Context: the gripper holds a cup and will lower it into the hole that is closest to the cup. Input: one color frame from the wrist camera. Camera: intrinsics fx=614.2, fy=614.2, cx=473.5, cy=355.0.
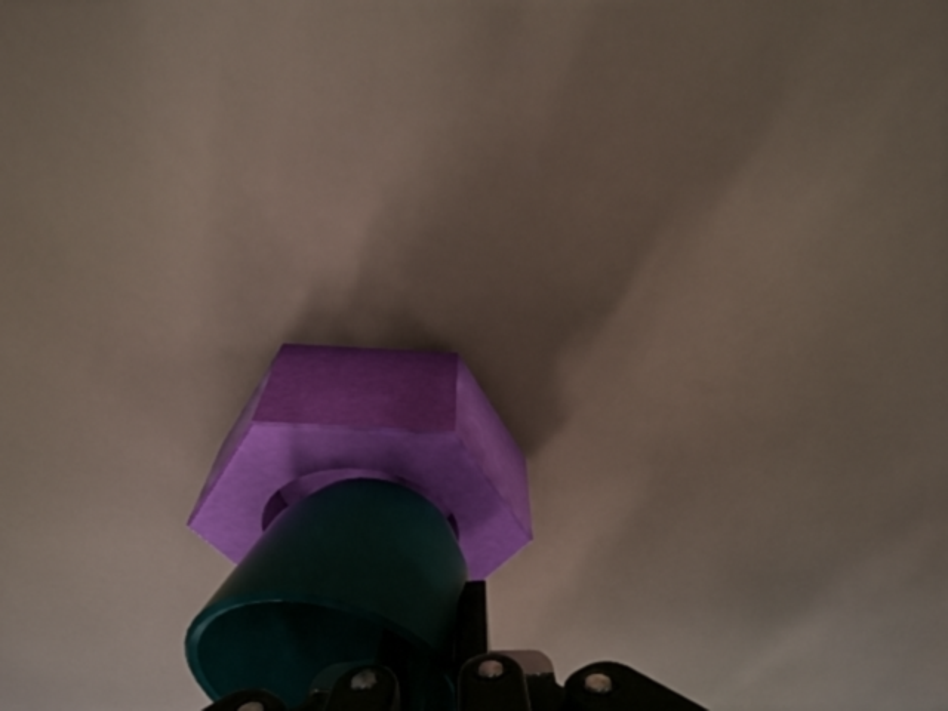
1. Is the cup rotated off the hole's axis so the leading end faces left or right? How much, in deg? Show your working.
Leading end at [379, 536]
30 mm back along its center line: [345, 631]
If it were straight, that would be at [364, 640]
The difference has a component of 20.4 px left
At about 4.15 px/mm, that's 20.4 / 4.15 = 4.9 mm
Its tail end leans asin(4.9 / 30) = 9° that way, so its leading end points right
=> 9° right
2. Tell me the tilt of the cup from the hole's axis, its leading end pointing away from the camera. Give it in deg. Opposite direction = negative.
5
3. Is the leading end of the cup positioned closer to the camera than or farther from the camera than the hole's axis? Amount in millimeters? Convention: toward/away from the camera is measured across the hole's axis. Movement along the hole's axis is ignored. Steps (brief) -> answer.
Leading end at [379, 536], hole at [361, 534]
Gap along the axis ≈ 5.8 mm
Pushed straight in, it lands at [381, 519]
Its miss has a component of 17.6 px closer to the camera
Scale that way ≈ 2.08 px/mm
Offset = 17.6 / 2.08 = 8.5 mm
=> 8.5 mm closer
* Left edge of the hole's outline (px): [261, 522]
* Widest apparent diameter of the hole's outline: 198 px
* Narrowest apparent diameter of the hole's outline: 118 px
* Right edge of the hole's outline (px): [457, 545]
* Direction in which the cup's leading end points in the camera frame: [0.14, -0.52, 0.84]
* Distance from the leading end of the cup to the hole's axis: 9.9 mm
